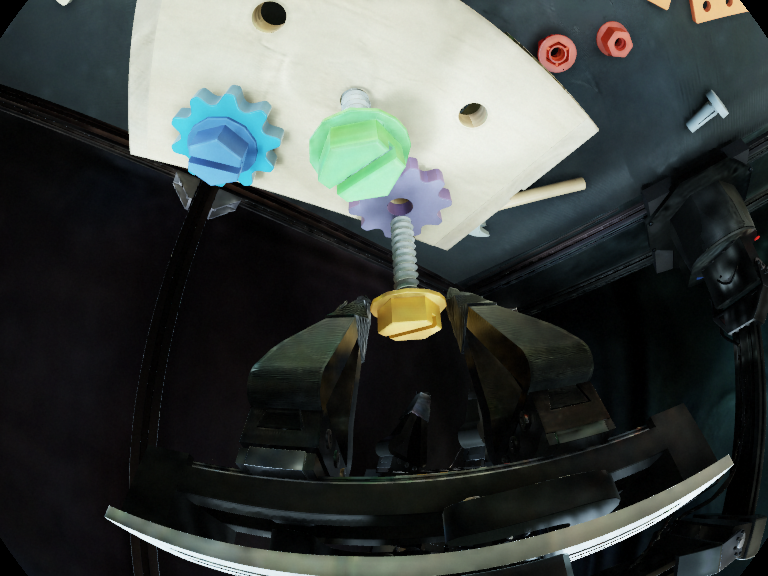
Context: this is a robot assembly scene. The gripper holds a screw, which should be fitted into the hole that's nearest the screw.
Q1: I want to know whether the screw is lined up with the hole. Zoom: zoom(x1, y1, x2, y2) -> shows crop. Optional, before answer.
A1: zoom(310, 160, 460, 310)
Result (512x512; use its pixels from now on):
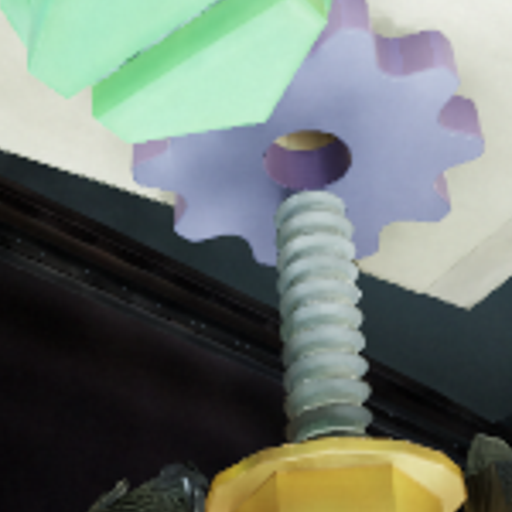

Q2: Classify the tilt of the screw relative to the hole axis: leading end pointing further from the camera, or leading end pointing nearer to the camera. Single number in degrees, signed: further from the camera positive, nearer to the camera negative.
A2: -1

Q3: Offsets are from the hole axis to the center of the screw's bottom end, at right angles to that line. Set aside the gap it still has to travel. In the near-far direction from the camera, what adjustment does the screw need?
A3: Move it nearer the camera.

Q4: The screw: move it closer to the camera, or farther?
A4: Closer
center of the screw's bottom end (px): x=310, y=210
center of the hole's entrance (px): x=307, y=161
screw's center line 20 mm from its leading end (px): x=318, y=320
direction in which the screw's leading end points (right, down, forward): [-0.03, -0.89, 0.46]
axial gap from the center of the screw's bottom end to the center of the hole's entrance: 6.2 mm
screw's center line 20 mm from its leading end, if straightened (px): x=317, y=318
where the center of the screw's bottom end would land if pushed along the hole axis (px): x=307, y=180
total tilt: 1°
